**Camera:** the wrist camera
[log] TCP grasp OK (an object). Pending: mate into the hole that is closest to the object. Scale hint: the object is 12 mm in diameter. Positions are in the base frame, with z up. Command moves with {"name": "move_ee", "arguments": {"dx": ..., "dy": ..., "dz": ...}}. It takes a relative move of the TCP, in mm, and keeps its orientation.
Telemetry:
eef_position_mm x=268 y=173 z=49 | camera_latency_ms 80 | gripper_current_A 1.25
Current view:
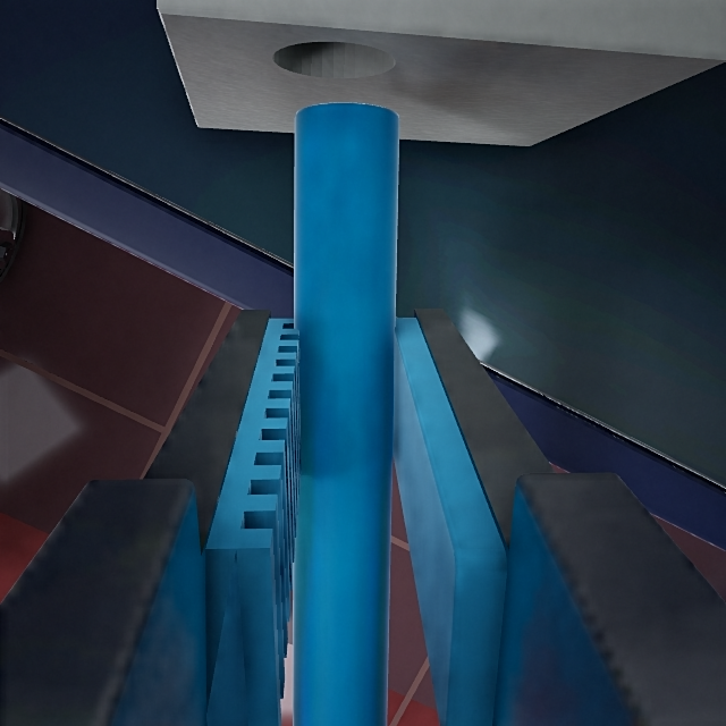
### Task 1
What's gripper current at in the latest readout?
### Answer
1.25 A

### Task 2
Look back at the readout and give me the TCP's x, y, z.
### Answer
x=268 y=173 z=49
